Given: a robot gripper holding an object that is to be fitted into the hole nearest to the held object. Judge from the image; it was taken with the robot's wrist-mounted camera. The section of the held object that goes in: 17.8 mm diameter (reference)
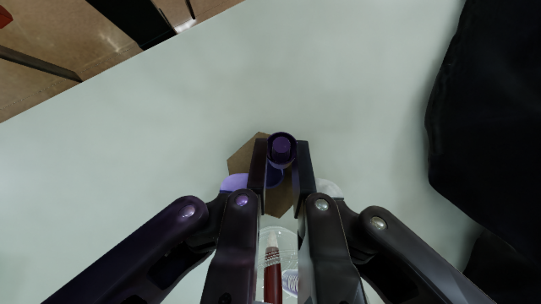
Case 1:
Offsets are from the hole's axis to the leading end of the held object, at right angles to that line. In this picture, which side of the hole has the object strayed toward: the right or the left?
It has strayed toward the right.
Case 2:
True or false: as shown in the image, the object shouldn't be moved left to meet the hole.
False
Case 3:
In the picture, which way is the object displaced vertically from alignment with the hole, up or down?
Up
